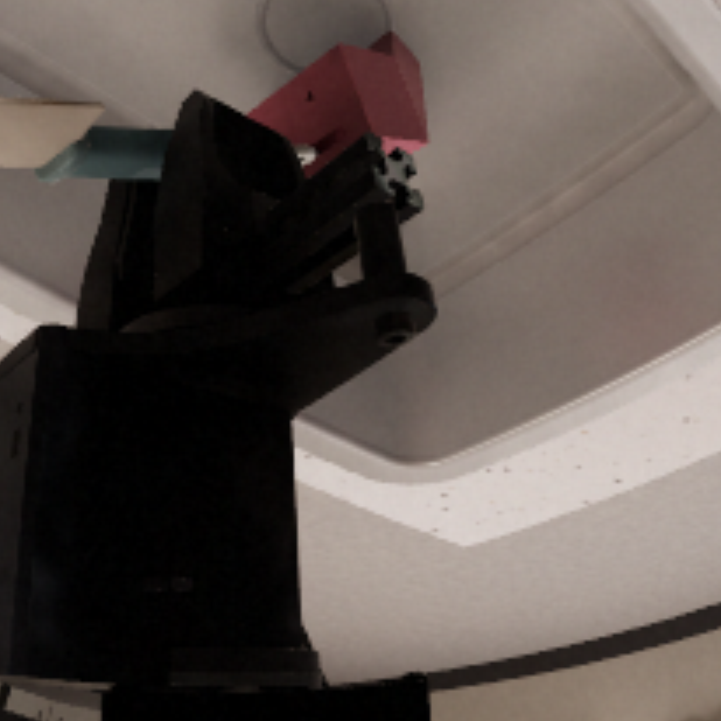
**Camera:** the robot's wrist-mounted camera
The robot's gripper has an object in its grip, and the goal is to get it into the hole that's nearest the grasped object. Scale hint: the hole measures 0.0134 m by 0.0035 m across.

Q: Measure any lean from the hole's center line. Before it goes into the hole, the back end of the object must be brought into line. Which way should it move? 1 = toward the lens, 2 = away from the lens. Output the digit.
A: 2
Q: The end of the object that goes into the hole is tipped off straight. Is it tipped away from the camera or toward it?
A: away
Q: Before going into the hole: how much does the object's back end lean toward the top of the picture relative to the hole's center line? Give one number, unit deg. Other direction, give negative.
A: -1
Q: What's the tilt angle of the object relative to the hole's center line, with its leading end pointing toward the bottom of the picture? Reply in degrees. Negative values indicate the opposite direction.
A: -1
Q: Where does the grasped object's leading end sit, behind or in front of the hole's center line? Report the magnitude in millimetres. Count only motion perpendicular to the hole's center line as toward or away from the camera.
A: 0 mm
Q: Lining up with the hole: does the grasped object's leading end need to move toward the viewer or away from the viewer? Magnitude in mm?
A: 0 mm
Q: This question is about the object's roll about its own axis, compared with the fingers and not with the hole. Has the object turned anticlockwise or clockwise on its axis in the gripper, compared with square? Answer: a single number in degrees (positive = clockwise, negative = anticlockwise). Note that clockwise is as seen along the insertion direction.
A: 11
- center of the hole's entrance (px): (326, 142)
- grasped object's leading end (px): (307, 158)
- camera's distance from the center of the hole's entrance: 19.7 cm
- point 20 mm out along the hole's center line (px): (270, 137)
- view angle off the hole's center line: 41°
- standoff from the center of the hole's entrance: 6 mm
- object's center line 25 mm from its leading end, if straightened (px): (232, 153)
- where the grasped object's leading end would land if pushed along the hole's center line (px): (324, 160)
